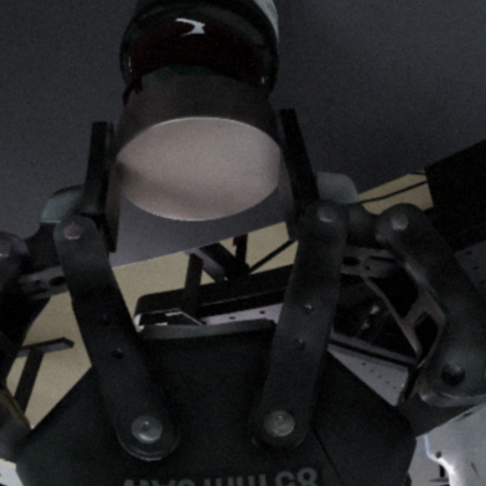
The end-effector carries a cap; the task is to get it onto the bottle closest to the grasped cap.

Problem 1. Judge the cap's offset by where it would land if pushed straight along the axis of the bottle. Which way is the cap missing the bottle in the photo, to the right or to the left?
It's missing it to the right.
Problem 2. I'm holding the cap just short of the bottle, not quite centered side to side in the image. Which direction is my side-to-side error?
Rightward.
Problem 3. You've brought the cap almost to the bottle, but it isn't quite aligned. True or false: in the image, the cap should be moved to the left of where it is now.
True
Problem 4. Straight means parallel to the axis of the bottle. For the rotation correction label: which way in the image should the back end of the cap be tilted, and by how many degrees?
Left, 9.3°
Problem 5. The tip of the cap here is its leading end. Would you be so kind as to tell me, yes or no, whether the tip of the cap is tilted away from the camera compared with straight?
No
